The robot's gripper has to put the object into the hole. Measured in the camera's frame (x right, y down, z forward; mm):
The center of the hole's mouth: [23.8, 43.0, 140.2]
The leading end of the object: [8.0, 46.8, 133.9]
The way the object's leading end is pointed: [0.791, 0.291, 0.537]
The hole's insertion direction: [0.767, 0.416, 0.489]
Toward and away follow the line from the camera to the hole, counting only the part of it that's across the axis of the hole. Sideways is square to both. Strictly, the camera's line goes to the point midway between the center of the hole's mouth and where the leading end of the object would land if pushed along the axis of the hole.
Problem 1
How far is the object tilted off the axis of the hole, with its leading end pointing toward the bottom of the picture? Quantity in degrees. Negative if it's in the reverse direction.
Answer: -8
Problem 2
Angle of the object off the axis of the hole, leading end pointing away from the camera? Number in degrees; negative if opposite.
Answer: 1
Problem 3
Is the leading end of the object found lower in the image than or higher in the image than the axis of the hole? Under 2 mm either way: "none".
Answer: Lower
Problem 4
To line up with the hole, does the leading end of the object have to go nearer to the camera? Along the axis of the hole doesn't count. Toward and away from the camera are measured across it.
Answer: Yes
